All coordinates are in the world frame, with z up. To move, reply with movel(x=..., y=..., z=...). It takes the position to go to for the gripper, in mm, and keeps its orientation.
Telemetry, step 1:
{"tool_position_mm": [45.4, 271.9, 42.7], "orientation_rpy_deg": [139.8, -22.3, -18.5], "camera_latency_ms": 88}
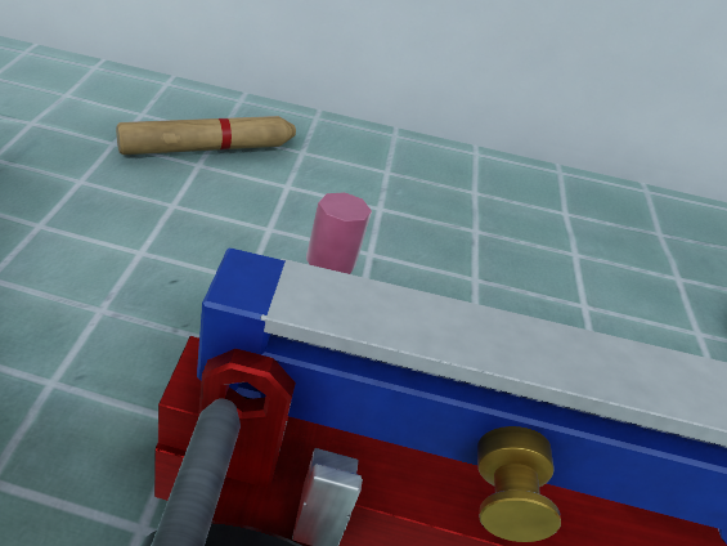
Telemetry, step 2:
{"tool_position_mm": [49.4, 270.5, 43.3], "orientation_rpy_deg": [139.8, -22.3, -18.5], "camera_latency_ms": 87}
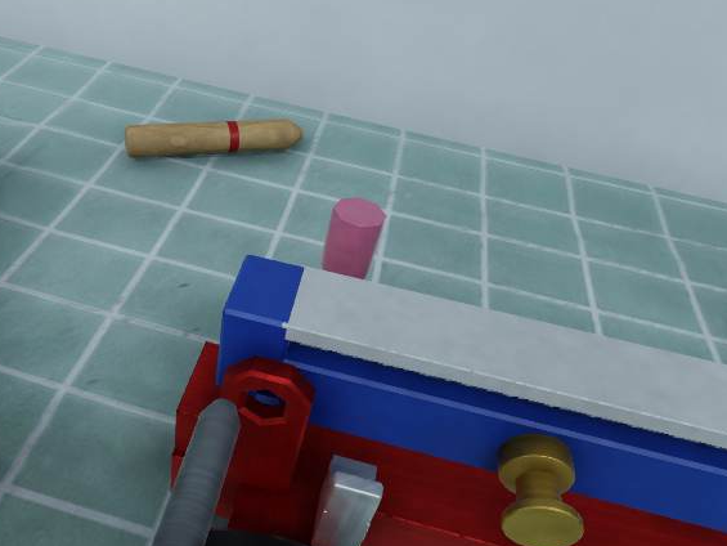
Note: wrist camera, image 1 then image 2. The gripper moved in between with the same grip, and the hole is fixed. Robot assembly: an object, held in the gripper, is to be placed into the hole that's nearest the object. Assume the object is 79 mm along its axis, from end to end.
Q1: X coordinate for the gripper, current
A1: 49.4
